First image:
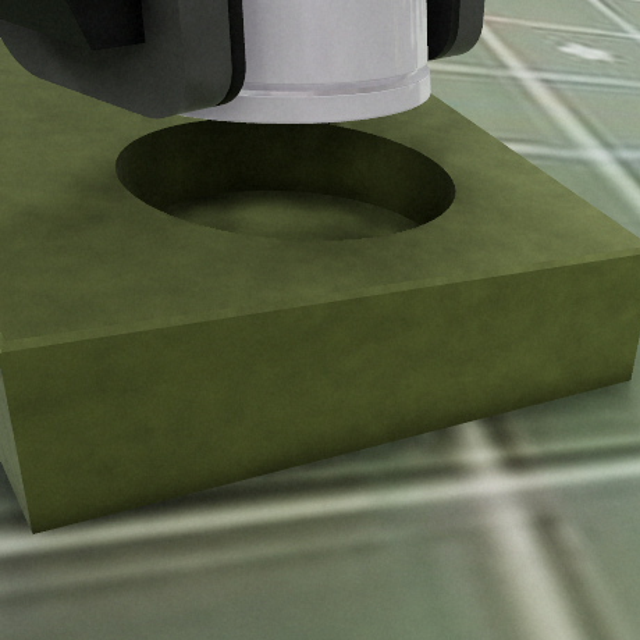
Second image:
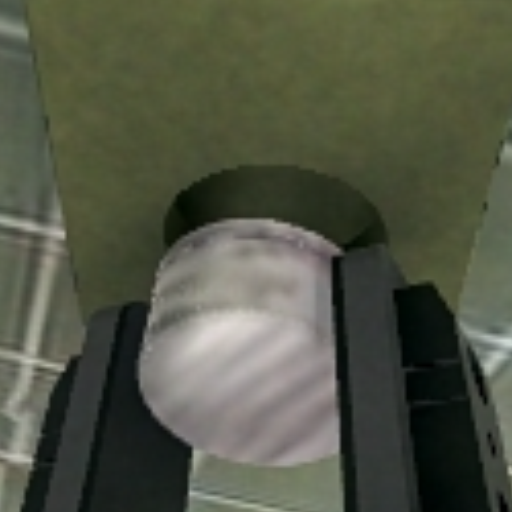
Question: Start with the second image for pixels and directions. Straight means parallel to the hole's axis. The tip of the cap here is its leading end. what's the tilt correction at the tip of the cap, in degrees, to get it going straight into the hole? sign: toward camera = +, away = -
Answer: +7°
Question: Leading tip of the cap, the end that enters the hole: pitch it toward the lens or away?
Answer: Toward the lens
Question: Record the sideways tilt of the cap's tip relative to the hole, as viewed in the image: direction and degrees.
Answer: Right, 3°
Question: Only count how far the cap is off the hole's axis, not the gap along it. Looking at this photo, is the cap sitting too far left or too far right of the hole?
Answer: It's sitting too far left.
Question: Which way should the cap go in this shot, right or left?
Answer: It should go right.
